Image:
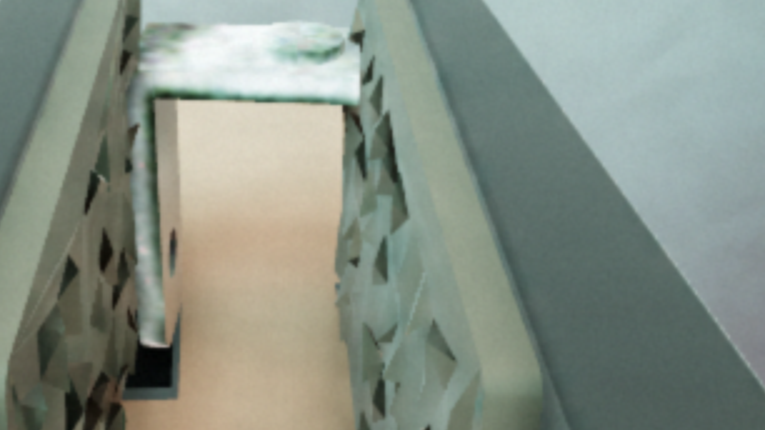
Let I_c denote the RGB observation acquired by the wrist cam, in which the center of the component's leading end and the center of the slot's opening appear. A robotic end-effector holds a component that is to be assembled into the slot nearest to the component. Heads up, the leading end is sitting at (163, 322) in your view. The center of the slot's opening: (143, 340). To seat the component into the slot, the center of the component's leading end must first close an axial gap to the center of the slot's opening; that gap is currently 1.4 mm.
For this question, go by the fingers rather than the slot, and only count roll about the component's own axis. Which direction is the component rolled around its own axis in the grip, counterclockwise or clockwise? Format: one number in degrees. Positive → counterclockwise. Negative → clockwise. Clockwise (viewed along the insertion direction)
-5
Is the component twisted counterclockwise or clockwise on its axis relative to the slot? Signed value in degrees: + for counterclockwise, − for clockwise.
-7
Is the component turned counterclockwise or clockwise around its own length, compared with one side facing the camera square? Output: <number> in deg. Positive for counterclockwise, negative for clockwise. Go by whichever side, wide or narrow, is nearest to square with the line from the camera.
-10
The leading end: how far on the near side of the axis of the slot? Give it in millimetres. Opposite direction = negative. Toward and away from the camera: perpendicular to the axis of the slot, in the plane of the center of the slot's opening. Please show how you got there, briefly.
Leading end at (163, 322), slot at (143, 340)
Gap along the axis ≈ 1.4 mm
Pushed straight in, it lands at (164, 337)
Its miss has a component of 0.8 px to the far side
Scale that way ≈ 7.73 px/mm
Offset = 0.8 / 7.73 = 0.1 mm
=> -0.1
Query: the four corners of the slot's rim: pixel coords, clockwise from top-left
(117, 298), (175, 296), (171, 387), (107, 389)
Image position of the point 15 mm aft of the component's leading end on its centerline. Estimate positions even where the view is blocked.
(154, 142)
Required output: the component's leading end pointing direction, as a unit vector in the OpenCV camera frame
[-0.01, 0.88, 0.48]
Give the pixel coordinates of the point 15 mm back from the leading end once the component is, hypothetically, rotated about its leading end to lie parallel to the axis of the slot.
(154, 143)
